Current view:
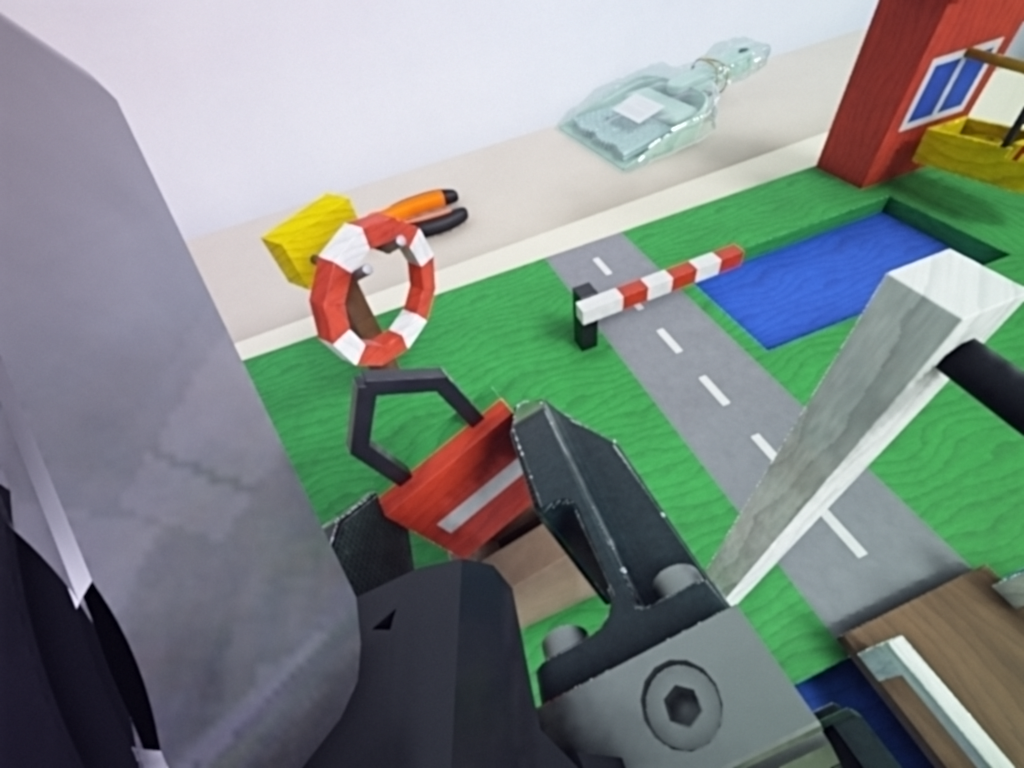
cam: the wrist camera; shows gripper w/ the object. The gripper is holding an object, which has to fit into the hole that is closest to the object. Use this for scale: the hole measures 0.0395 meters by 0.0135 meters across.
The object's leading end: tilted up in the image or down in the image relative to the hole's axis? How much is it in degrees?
5° down
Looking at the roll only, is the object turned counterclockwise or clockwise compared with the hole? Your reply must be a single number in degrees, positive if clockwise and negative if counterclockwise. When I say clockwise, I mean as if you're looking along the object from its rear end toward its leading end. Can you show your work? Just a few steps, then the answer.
Across its leading end, its midline runs from [455, 544] to [553, 463]
Matched to the hole, that would run from [451, 533] to [558, 472]
So it's rolled about 11° counterclockwise
Answer: -11
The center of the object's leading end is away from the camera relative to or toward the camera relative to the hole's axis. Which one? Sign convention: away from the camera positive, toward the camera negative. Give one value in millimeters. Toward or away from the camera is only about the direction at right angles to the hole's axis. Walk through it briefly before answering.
Leading end at [504, 503], hole at [520, 514]
Gap along the axis ≈ 12.6 mm
Pushed straight in, it lands at [522, 514]
Its miss has a component of 2.1 px toward the camera
Scale that way ≈ 2.69 px/mm
Offset = 2.1 / 2.69 = 0.8 mm
Answer: -0.8
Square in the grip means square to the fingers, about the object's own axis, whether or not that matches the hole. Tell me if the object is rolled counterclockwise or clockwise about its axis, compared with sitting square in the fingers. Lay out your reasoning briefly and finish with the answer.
Across its leading end, its midline runs from [455, 544] to [553, 463]
Square in the fingers, that would run from [451, 532] to [559, 473]
So it's rolled about 12° counterclockwise
Answer: Counterclockwise
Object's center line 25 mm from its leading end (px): [465, 469]
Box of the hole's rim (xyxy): [465, 465, 581, 563]
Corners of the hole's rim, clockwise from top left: [465, 526], [562, 465], [581, 500], [477, 563]
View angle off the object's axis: 33°
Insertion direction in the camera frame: [0.45, 0.48, 0.75]
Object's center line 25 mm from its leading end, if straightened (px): [460, 476]
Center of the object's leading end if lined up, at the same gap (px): [502, 503]
